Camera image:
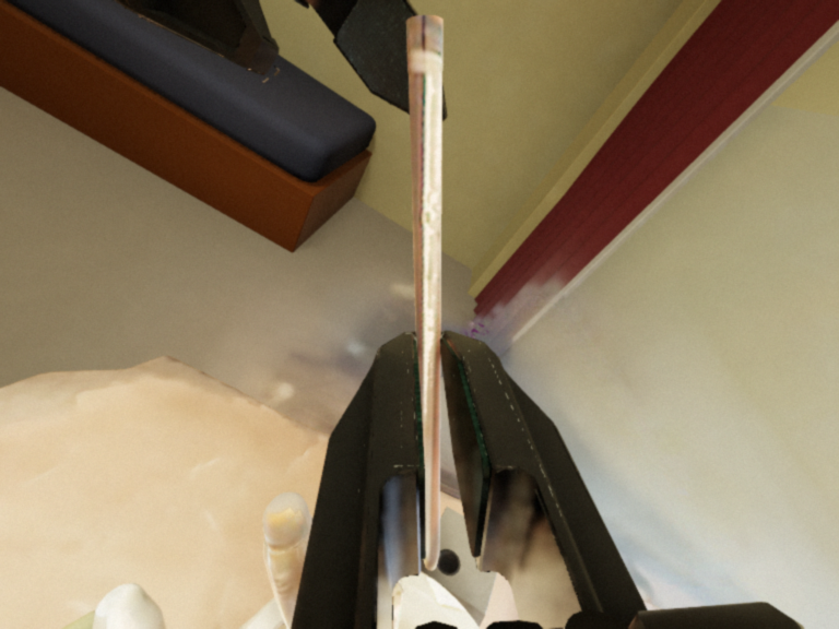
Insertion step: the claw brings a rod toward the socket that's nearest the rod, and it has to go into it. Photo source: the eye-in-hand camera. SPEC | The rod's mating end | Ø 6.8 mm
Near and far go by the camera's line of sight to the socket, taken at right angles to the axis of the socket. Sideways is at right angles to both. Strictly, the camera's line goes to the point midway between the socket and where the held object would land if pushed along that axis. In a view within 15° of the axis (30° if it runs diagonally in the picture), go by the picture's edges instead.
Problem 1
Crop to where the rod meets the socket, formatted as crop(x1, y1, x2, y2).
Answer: crop(390, 510, 500, 620)
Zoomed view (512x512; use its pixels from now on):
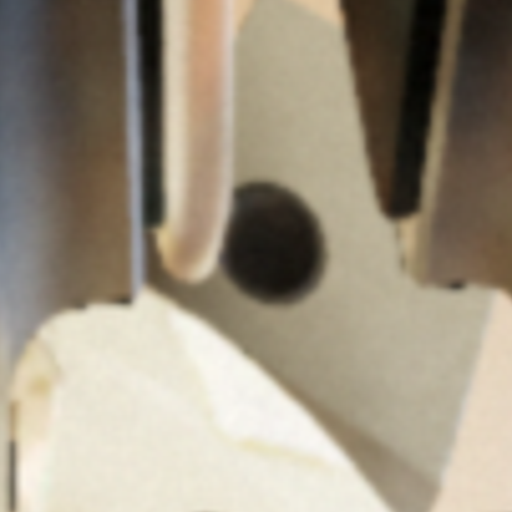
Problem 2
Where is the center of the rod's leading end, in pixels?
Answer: [190, 251]
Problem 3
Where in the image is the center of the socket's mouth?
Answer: [270, 241]
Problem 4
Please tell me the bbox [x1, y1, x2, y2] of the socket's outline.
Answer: [222, 191, 317, 294]
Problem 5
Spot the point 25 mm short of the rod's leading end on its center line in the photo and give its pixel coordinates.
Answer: [187, 57]
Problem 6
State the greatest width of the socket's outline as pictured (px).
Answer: 109 px
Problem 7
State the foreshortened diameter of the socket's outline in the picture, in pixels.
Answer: 89 px
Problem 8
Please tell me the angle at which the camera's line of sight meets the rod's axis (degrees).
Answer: 30°
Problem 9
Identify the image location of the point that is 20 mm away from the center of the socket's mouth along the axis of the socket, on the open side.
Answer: [321, 99]
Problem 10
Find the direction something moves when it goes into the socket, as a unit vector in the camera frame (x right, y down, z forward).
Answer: [-0.18, 0.89, 0.43]
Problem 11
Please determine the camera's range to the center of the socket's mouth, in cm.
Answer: 17.7 cm
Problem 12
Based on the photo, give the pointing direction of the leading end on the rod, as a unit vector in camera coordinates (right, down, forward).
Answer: [0.02, 0.91, 0.42]
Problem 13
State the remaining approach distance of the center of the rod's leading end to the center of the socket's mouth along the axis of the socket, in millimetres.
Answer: 2 mm
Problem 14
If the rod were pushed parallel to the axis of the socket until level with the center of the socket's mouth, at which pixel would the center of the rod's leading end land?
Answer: [184, 267]
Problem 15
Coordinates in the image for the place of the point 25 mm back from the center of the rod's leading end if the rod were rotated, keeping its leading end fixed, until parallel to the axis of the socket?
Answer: [251, 65]
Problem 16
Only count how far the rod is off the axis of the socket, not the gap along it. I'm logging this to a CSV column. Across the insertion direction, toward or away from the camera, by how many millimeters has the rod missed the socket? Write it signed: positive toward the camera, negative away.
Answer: 6
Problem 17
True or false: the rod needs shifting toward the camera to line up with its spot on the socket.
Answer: False
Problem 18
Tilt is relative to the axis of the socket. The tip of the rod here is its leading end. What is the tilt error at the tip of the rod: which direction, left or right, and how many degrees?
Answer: Right, 11°
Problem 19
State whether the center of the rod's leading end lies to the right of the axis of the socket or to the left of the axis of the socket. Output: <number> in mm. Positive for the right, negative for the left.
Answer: -6
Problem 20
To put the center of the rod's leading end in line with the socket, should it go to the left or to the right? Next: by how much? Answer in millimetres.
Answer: right, 6 mm
